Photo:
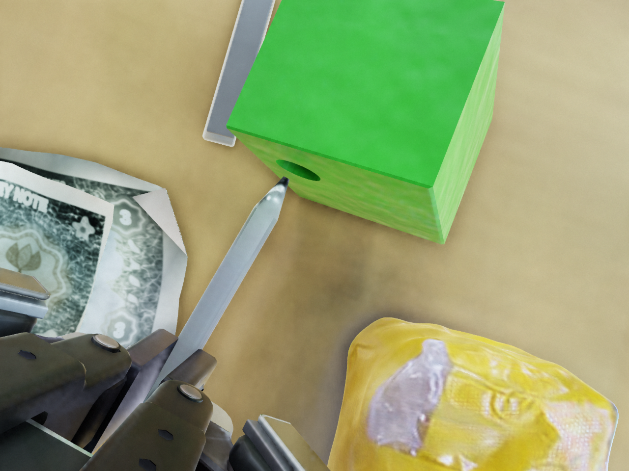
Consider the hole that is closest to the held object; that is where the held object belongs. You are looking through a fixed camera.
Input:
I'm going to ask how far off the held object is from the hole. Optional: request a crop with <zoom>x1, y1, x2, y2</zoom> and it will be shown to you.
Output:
<zoom>190, 130, 340, 280</zoom>
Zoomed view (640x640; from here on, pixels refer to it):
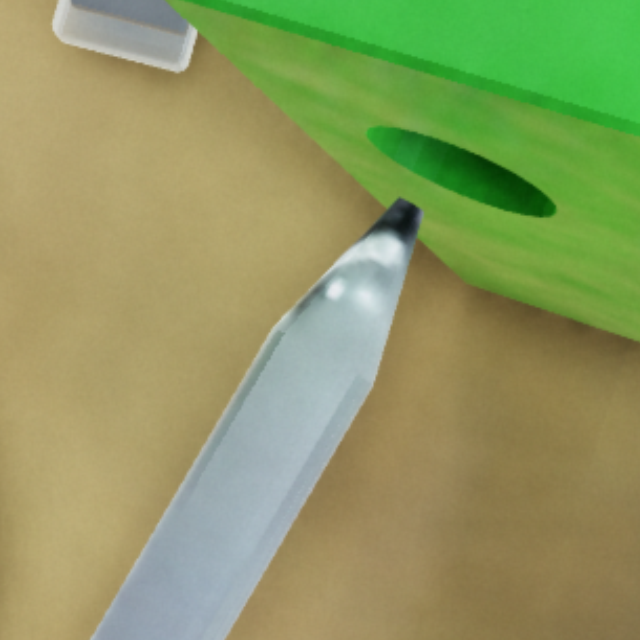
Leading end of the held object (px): (411, 204)
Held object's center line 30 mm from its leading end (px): (191, 588)
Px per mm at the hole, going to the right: 15.0
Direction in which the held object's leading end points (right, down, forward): [0.49, -0.87, 0.03]
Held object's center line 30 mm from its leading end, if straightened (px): (237, 612)
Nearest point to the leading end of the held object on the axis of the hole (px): (445, 210)
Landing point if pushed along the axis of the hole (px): (427, 167)
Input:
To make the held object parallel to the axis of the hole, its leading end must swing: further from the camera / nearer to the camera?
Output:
Further
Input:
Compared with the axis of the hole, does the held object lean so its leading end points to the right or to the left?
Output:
Right
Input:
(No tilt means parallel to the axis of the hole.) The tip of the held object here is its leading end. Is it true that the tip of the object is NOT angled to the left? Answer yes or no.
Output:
yes
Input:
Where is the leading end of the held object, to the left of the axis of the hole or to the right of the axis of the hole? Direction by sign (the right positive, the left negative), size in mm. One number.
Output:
-2
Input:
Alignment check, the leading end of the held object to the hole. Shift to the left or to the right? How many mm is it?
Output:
Right, 2 mm
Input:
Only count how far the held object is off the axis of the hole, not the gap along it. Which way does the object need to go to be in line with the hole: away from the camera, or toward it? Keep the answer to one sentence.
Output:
It needs to go toward the camera.
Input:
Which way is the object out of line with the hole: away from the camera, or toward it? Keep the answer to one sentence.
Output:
It is out of line away from the camera.
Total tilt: 8°
